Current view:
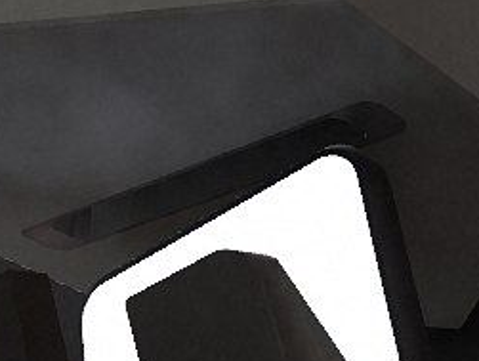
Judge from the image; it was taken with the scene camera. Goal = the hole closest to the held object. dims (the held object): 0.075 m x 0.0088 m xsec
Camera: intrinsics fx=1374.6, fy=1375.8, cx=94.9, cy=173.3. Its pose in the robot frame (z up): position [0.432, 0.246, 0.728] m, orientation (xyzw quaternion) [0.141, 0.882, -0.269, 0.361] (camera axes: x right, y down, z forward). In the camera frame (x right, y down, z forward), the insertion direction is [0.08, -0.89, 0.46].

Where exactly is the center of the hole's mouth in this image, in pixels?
x=195, y=185
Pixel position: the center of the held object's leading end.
x=216, y=219
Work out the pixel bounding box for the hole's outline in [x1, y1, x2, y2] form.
[44, 114, 373, 242]
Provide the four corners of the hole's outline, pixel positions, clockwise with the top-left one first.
x=44, y=224, x=336, y=114, x=373, y=139, x=82, y=242
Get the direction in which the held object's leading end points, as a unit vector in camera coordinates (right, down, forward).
[-0.09, -0.83, 0.55]
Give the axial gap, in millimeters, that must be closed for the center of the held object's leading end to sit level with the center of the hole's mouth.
8.0 mm
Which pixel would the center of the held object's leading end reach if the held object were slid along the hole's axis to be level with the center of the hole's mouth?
x=217, y=183
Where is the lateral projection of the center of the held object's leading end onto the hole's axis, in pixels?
x=194, y=221
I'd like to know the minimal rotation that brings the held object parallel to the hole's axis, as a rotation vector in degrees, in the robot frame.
[3, -1, -11]
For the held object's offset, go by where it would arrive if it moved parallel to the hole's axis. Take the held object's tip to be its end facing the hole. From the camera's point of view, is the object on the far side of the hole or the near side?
The near side
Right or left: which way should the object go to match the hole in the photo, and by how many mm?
Left, 4.3 mm
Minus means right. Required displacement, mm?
4.3 mm
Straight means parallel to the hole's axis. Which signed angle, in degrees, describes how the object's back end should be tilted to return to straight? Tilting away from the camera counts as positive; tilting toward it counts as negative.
+5.5°
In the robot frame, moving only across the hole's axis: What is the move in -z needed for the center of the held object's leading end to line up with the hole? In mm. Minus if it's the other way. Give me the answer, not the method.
-1.8
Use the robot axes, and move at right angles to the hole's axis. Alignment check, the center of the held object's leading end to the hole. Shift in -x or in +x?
+x
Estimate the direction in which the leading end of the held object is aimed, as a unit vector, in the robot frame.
[0.00, -1.00, 0.05]
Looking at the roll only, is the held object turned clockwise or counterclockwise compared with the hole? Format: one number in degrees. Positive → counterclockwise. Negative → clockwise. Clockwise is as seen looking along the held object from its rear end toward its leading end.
0.4
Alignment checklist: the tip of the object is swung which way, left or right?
left
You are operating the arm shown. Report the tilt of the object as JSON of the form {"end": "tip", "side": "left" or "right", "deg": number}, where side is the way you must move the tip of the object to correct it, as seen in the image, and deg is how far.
{"end": "tip", "side": "right", "deg": 10.0}
